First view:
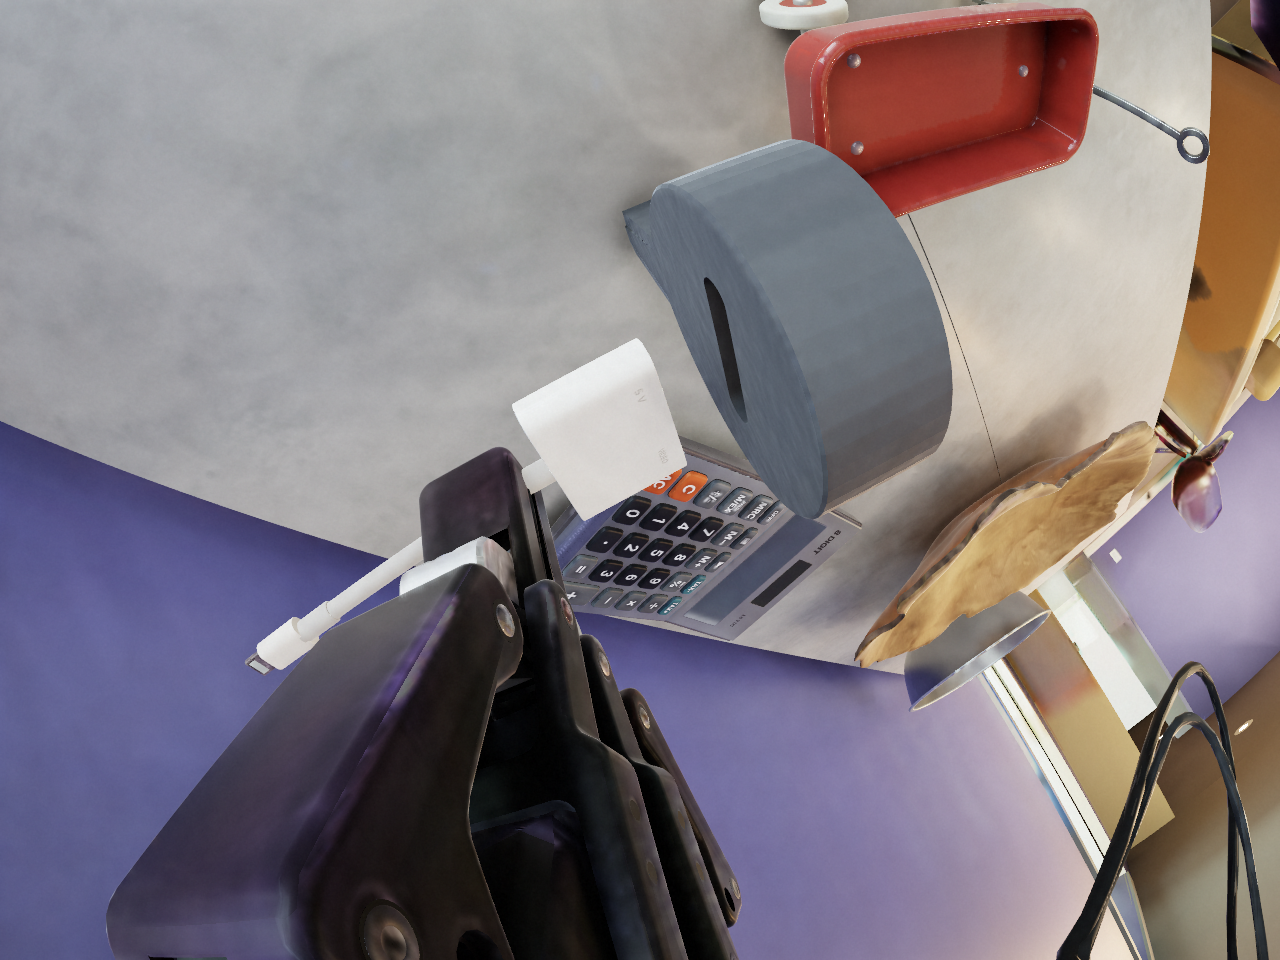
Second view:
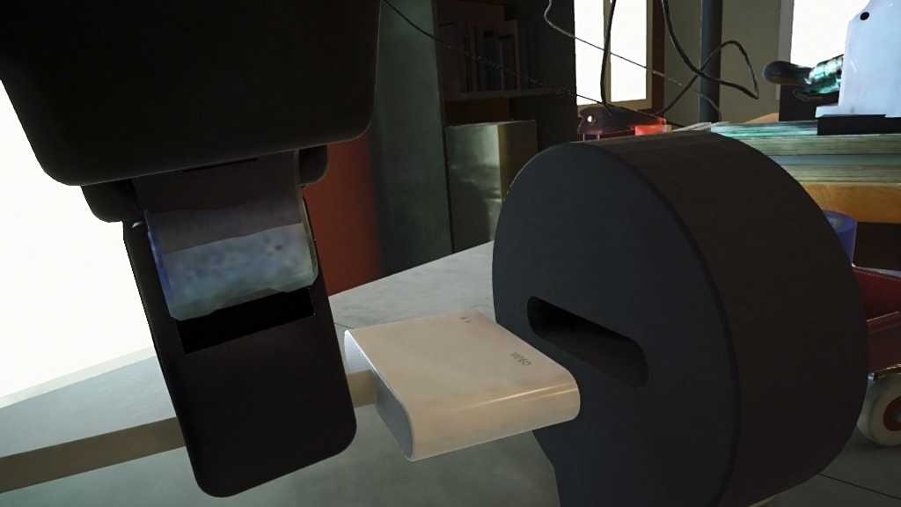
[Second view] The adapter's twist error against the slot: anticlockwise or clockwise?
The twist error is clockwise.

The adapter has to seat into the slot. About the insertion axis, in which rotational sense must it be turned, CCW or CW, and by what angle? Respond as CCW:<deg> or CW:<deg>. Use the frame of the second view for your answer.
CCW:3

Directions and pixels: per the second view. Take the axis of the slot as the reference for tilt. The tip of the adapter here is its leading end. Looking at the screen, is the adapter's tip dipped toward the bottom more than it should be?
Yes

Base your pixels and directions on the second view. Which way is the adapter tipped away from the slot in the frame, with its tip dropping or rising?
dropping

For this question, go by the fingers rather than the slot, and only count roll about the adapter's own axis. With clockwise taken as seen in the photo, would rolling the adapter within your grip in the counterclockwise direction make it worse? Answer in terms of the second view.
No

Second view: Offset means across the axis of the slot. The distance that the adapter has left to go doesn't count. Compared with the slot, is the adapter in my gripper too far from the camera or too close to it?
It's too close to the camera.

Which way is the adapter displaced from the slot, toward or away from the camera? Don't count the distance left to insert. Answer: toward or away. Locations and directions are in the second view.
toward

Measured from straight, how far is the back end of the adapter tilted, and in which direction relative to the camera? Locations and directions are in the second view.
2°, toward the camera

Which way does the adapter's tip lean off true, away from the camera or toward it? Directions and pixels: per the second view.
Away

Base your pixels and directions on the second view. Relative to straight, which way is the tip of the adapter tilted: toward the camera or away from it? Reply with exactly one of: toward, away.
away

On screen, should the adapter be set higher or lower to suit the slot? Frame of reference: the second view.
higher
